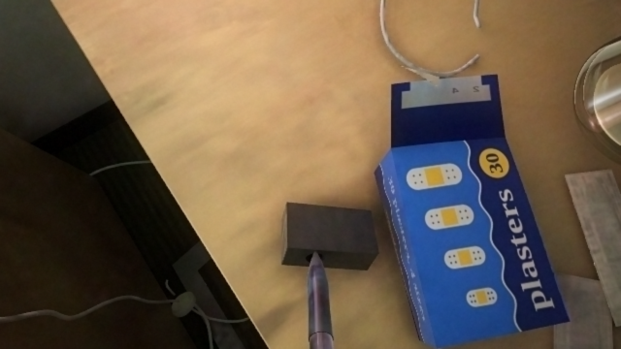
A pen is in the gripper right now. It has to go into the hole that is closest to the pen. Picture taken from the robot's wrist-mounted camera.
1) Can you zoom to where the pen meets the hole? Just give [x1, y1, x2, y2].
[280, 220, 380, 320]
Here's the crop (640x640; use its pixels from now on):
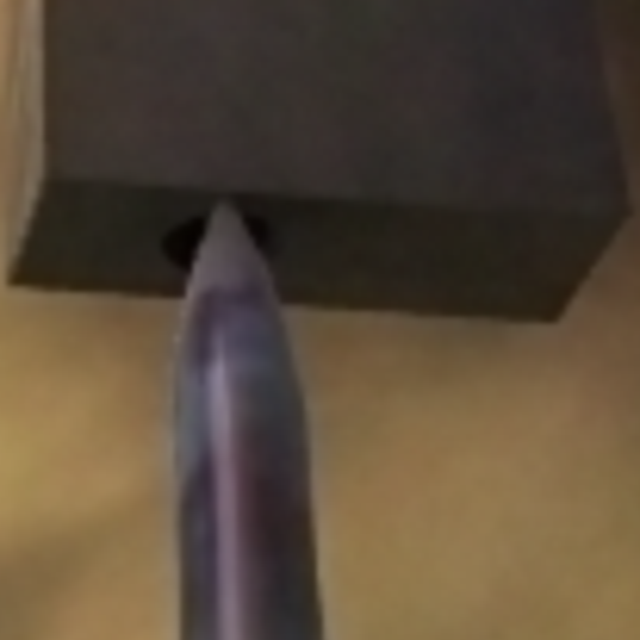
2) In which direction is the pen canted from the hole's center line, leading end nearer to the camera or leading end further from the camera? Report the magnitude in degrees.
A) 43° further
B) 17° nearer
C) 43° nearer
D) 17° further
D
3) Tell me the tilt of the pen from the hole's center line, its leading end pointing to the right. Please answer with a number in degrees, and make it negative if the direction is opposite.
0
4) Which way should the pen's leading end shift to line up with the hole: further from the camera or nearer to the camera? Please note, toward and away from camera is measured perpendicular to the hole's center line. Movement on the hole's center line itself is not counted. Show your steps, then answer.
Leading end at [225, 208], hole at [222, 244]
Gap along the axis ≈ 0.8 mm
Pushed straight in, it lands at [224, 199]
Its miss has a component of 44.7 px nearer to the camera
Scale that way ≈ 6.35 px/mm
Offset = 44.7 / 6.35 = 7.0 mm
=> further
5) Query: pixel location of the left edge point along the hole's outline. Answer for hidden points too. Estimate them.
[161, 249]
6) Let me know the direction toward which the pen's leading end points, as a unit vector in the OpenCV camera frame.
[-0.03, -0.52, 0.85]
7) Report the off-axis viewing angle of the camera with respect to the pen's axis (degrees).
42°
